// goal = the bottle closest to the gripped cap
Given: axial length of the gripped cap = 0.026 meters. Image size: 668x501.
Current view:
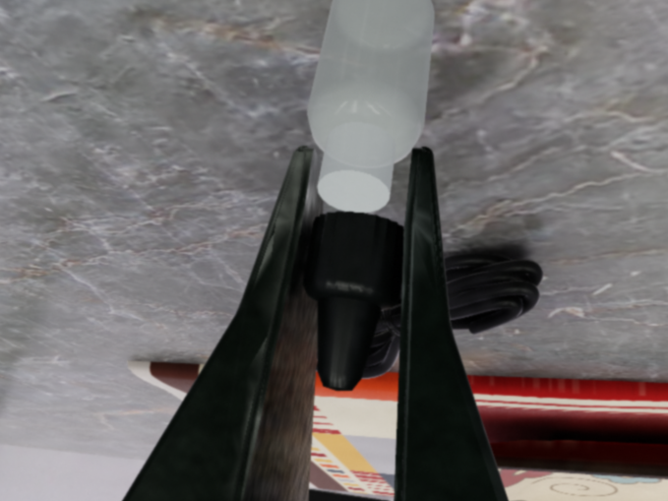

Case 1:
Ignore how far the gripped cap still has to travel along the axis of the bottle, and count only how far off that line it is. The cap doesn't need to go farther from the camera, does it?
No, it doesn't.
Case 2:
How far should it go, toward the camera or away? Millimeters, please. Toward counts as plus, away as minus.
+3.5 mm
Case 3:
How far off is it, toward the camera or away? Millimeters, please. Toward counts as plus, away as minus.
-3.5 mm
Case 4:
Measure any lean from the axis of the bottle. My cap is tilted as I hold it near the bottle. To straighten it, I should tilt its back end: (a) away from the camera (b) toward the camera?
b
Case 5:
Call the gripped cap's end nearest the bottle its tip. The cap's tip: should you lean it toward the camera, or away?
away
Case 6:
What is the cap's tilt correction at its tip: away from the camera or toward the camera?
The tip needs 14° away from the camera.
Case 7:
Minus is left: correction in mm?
-1.9 mm
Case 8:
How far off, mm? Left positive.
-1.9 mm
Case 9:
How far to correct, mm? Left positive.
1.9 mm
